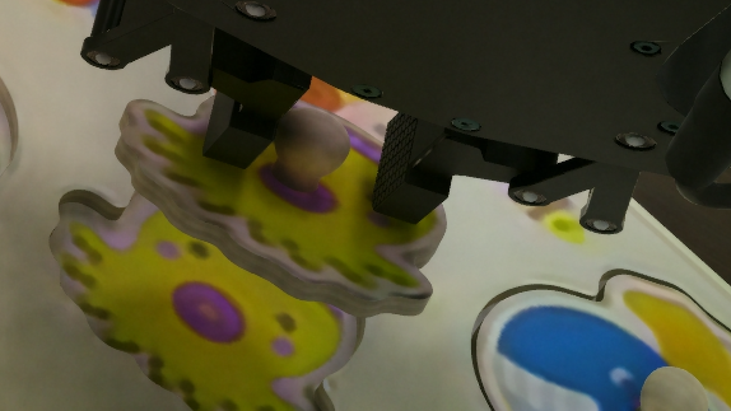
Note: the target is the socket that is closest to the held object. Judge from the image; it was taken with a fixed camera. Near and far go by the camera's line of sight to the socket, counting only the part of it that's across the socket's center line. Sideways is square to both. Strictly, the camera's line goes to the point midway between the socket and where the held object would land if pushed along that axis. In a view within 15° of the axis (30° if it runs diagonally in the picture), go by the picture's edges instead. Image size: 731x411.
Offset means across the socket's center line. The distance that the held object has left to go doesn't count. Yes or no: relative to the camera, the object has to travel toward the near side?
No
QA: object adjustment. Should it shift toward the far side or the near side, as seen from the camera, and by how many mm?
Far side, 3.3 mm
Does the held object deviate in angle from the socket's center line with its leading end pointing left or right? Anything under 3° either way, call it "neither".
right
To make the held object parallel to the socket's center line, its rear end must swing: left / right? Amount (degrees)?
right, 7°
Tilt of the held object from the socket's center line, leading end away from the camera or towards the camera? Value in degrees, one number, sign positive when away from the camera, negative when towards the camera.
-11
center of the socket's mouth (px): (216, 294)
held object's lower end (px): (286, 203)
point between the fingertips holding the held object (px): (319, 143)
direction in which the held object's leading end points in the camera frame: [-0.40, 0.79, 0.46]
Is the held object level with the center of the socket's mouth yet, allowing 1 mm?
no
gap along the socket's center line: 29.1 mm
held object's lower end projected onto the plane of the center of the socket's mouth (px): (214, 309)
